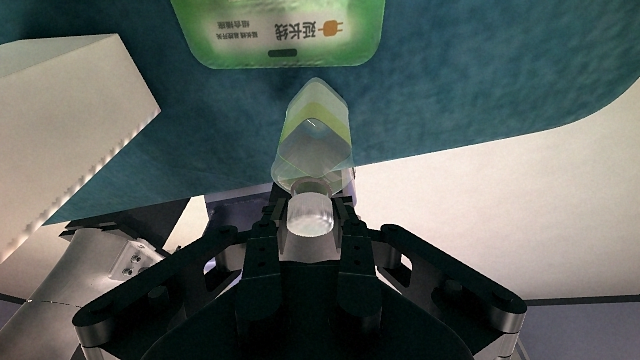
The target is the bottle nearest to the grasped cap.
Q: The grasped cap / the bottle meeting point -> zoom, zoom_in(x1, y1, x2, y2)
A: zoom_in(260, 160, 360, 260)
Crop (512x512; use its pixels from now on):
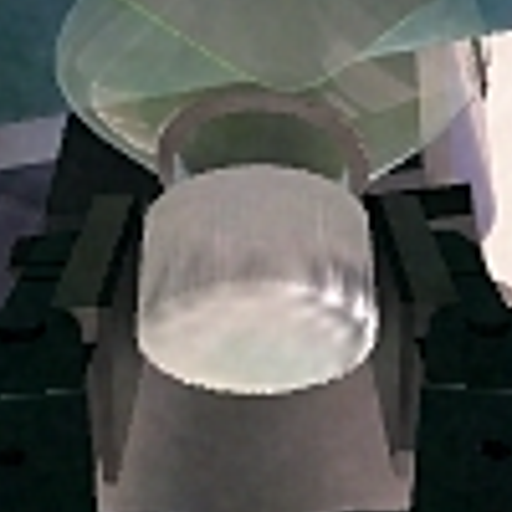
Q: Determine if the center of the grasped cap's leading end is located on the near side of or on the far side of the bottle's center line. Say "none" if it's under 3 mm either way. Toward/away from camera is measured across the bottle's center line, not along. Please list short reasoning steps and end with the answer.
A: Leading end at (257, 231), bottle at (262, 170)
Gap along the axis ≈ 11.5 mm
Pushed straight on, it lands at (261, 169)
Its miss has a component of 0.9 px to the near side
Scale that way ≈ 4.37 px/mm
Offset = 0.9 / 4.37 = 0.2 mm
=> none
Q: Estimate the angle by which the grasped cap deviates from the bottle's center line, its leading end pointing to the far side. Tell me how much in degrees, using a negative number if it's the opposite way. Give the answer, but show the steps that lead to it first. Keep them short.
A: If it were straight, the grasped cap would be seen about 53° from end-on
It's seen about 57° from end-on
Its back end leans 57 - 53 = 4° to the far side, so its leading end points to the near side
=> -4
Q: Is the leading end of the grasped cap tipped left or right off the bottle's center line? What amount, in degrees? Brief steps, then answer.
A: Leading end at (257, 231)
10 mm back along its center line: (257, 293)
If it were straight, that would be at (253, 290)
The difference has a component of 4.3 px right
At about 7.38 px/mm, that's 4.3 / 7.38 = 0.6 mm
Its back end leans asin(0.6 / 10) = 3° that way, so its leading end points left
=> Left, 3 degrees
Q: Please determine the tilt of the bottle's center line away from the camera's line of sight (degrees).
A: 50 degrees
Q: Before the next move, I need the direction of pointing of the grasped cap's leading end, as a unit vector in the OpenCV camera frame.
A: [-0.03, -0.77, 0.64]
